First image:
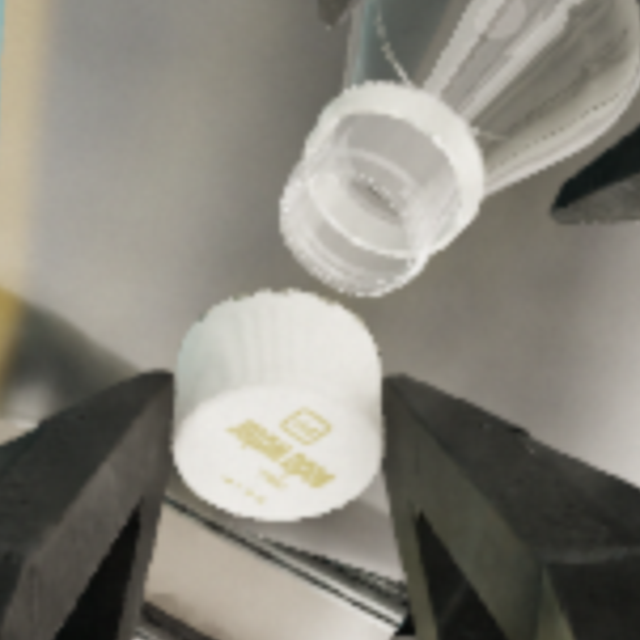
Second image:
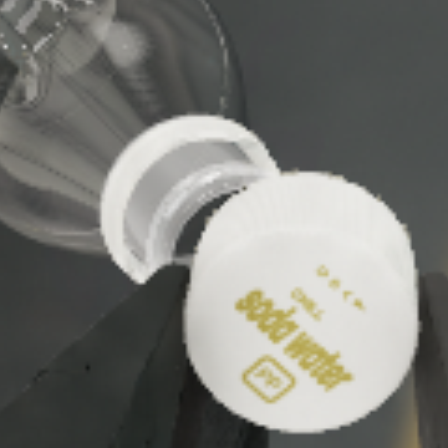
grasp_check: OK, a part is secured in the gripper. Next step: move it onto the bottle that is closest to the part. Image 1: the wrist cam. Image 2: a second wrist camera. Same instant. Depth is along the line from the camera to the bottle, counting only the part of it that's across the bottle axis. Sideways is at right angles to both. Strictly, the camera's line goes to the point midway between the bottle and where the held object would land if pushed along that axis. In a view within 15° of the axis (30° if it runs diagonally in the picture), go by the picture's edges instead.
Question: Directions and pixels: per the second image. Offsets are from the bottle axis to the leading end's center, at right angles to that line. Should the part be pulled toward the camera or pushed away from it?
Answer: pushed
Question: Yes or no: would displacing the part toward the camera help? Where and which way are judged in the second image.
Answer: No
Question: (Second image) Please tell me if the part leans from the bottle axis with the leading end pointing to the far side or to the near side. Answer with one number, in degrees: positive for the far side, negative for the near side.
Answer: +17
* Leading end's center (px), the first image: [278, 366]
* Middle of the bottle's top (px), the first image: [346, 234]
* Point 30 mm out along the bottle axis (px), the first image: [262, 350]
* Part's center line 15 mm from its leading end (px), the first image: [277, 440]
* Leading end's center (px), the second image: [304, 273]
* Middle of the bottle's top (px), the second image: [238, 255]
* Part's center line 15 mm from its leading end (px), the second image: [301, 324]
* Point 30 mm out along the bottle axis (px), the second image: [318, 340]
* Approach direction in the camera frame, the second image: [-0.42, -0.30, 0.86]
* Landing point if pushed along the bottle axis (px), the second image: [238, 209]
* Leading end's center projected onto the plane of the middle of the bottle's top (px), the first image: [345, 272]
